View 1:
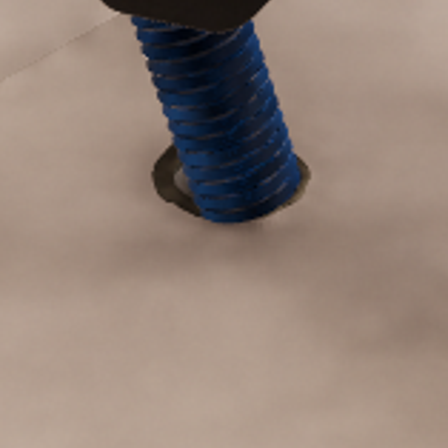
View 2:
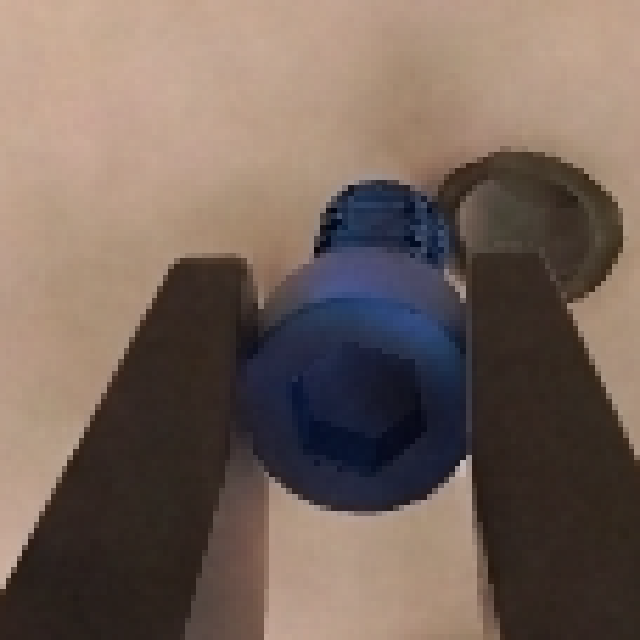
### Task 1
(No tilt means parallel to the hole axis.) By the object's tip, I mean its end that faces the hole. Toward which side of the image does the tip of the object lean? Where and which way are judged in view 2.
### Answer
Left
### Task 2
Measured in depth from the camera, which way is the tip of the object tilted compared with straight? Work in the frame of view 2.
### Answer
Away from the camera
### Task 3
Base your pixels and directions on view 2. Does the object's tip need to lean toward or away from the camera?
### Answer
It needs to lean toward the camera.
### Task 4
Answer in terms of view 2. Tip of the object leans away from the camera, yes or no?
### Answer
Yes
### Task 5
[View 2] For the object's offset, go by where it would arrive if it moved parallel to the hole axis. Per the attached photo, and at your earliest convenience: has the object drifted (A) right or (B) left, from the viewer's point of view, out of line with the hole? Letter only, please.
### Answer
B
